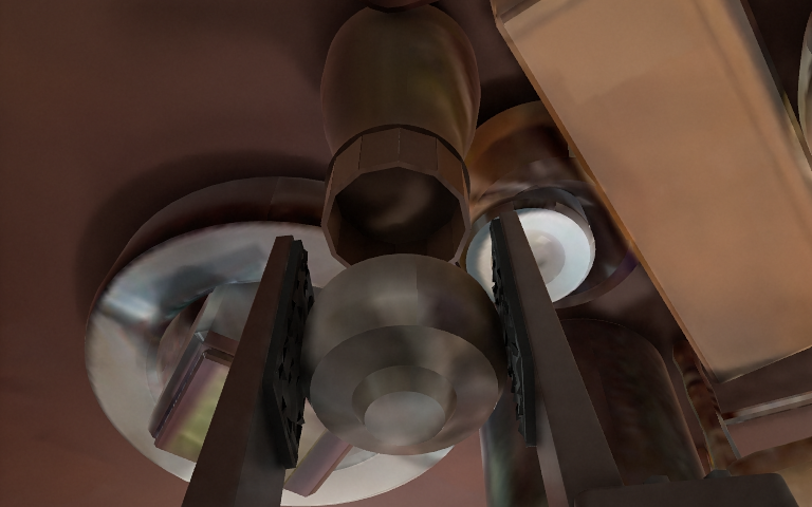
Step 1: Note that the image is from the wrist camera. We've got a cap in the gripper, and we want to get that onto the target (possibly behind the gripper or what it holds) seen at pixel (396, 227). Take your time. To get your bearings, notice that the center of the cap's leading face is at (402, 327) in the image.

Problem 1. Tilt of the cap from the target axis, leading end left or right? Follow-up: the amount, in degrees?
left, 1.4°
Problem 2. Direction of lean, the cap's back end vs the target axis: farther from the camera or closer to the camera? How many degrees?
farther, 1.3°
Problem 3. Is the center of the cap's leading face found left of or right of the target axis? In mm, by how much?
right, 2 mm
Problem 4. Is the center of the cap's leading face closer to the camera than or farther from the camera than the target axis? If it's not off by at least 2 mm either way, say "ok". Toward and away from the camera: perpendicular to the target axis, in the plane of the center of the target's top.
farther
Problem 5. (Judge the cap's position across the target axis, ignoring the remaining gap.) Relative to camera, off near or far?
Far
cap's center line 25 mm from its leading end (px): (404, 414)
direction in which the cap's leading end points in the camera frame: [-0.02, -0.60, 0.80]
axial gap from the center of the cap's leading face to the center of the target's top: 30 mm
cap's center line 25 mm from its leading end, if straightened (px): (401, 412)
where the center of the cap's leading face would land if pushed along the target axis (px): (404, 248)
